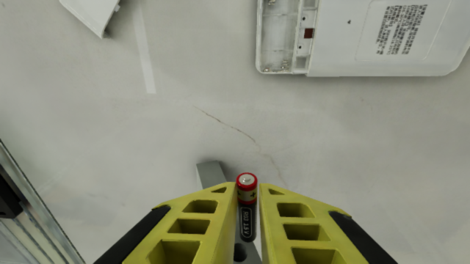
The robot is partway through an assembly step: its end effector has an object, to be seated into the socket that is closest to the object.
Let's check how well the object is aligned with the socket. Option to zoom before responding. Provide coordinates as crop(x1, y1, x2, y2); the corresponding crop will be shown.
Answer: crop(200, 164, 300, 264)
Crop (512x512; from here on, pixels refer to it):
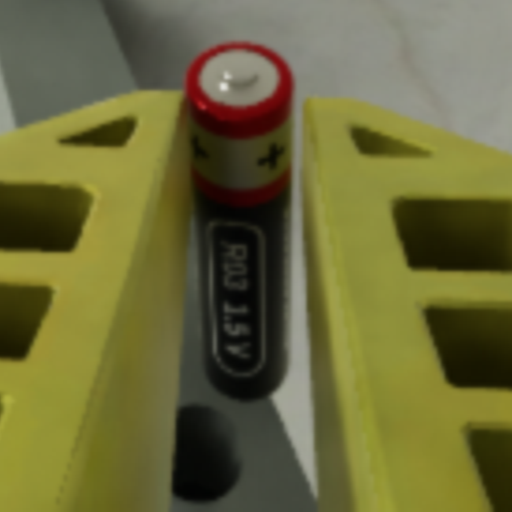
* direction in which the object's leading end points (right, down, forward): [0.05, 0.87, 0.50]
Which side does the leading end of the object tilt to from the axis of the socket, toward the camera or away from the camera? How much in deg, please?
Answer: away, 0.8°
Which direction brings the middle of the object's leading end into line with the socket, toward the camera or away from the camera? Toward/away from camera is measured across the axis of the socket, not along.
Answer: toward
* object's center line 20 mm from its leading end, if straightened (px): (260, 245)
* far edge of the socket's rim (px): (203, 405)
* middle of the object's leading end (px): (245, 360)
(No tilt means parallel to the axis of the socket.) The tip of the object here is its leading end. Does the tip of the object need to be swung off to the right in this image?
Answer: No.
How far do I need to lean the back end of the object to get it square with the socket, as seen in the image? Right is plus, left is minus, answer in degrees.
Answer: 5.2°
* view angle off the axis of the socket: 28.1°
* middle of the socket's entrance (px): (197, 451)
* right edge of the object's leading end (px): (290, 366)
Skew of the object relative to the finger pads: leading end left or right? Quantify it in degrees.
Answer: 0.0°
